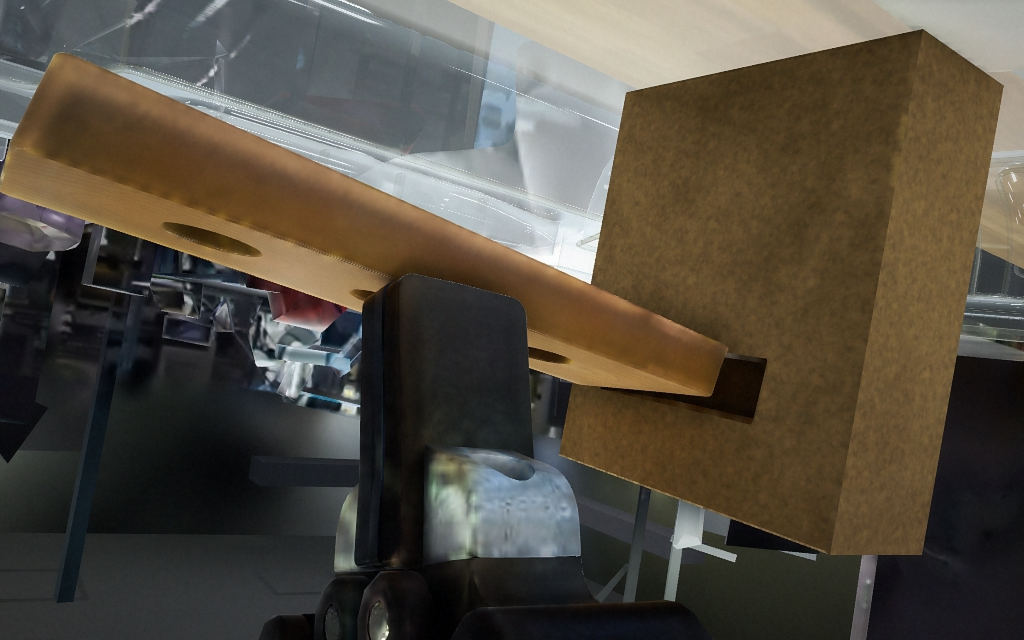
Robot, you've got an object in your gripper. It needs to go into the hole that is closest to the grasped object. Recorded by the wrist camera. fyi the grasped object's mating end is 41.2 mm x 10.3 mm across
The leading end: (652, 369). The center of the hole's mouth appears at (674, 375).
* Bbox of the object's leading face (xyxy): [587, 346, 733, 398]
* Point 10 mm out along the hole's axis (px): (639, 368)
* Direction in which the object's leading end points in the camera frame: [0.80, 0.31, 0.52]
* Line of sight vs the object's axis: 49 deg
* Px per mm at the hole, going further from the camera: 3.7
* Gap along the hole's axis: 0.31 cm
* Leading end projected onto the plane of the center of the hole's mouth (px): (663, 371)
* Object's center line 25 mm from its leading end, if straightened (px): (557, 352)

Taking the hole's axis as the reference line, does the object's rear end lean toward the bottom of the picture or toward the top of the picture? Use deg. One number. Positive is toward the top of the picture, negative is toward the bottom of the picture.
8

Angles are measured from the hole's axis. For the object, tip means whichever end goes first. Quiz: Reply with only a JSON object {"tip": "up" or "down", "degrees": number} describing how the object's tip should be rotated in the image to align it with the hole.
{"tip": "up", "degrees": 8}

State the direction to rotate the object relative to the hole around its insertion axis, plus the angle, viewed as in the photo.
clockwise, 5°

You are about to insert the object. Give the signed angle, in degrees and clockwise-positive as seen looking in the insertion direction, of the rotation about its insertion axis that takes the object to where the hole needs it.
+5°

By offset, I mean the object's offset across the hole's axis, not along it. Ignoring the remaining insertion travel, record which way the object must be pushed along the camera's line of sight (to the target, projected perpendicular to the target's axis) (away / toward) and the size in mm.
Toward, 3.3 mm

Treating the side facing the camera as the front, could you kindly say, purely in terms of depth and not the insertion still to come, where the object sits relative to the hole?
Behind it

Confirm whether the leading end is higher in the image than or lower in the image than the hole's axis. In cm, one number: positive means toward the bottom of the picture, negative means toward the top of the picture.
-0.03

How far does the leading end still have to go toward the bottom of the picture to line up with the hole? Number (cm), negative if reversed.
0.03

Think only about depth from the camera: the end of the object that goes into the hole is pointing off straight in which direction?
Toward the camera

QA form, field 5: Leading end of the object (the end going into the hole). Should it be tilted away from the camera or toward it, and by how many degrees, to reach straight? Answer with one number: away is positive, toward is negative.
3°

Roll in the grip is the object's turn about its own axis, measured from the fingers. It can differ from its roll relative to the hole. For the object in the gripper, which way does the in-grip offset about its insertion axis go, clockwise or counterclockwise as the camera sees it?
clockwise
